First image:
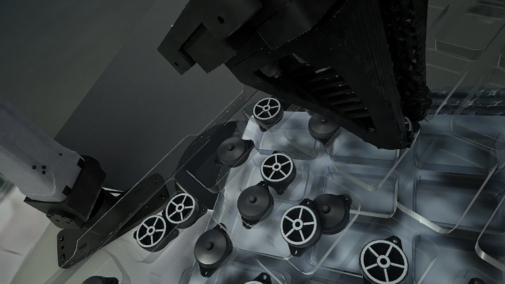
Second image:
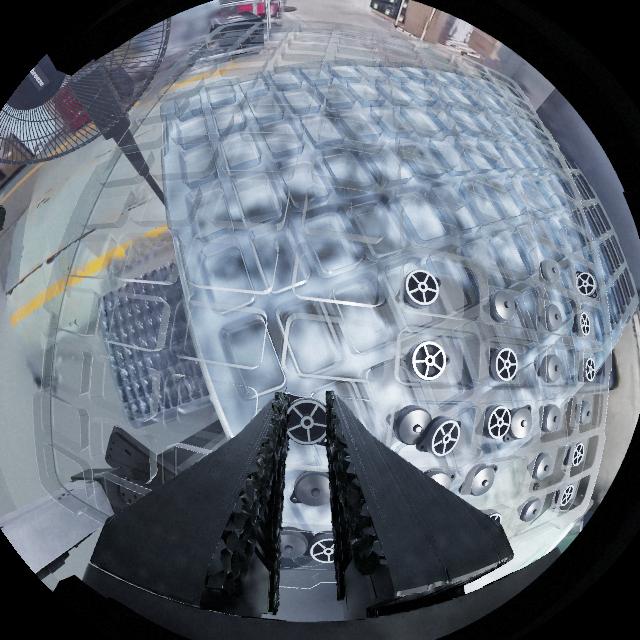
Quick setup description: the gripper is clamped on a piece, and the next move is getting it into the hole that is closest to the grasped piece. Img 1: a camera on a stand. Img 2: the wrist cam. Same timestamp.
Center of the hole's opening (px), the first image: [375, 143]
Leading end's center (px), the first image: [390, 133]
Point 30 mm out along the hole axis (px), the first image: [376, 103]
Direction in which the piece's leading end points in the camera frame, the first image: [0.26, 0.55, 0.79]
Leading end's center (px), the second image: [307, 419]
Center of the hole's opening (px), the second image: [325, 427]
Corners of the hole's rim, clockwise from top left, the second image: [277, 390], [378, 399], [371, 459], [271, 452]
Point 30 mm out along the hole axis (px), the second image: [333, 450]
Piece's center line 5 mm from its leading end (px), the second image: [307, 421]
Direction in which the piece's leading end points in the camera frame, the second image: [-0.05, 0.21, 0.98]
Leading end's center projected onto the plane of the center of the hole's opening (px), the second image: [307, 419]
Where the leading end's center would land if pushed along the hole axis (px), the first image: [389, 134]
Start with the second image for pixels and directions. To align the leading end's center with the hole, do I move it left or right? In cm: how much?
Right, 0.7 cm
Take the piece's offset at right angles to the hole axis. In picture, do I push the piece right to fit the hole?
Yes
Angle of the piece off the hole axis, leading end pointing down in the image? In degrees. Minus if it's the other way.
2
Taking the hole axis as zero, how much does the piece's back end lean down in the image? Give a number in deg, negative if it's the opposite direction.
-2
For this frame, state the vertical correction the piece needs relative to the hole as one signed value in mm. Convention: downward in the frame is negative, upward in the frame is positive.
-4 mm
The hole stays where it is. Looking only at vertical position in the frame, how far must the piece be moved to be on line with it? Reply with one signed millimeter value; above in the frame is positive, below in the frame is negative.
-4 mm
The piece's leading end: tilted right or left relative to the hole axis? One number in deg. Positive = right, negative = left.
1
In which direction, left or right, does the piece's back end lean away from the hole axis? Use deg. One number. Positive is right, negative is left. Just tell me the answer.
-1
